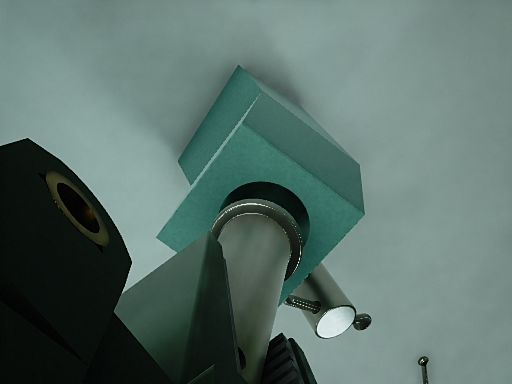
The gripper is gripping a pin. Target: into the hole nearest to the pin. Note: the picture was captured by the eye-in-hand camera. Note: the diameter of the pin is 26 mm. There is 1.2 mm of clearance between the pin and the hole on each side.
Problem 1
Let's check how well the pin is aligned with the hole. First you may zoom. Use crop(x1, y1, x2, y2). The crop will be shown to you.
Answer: crop(170, 110, 410, 350)
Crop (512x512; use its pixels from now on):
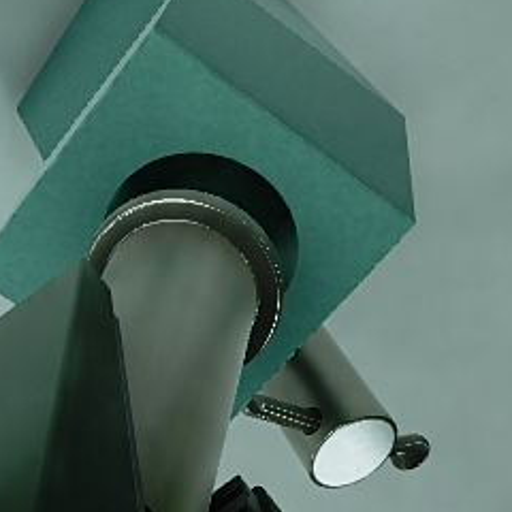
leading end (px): (184, 281)
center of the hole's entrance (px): (199, 245)
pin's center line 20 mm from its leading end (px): (156, 356)
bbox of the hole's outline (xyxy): [102, 153, 297, 331]
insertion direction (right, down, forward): [0.14, -0.37, 0.92]
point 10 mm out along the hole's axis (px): (189, 276)
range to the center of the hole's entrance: 16.9 cm
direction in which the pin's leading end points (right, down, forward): [0.16, -0.35, 0.92]
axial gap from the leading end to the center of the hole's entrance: 1.66 cm
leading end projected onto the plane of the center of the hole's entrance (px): (200, 228)
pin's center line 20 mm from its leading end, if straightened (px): (160, 360)
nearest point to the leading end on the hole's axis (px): (183, 299)
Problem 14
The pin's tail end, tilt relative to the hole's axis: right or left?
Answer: left
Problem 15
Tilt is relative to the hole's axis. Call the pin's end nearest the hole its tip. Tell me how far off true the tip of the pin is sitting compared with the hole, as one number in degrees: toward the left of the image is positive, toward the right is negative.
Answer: -2°
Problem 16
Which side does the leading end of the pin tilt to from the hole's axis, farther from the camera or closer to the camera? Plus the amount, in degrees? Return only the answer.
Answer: 1° farther
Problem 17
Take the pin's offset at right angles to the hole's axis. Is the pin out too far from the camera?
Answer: No
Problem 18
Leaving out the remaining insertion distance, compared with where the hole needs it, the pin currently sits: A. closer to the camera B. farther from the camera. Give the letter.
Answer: A
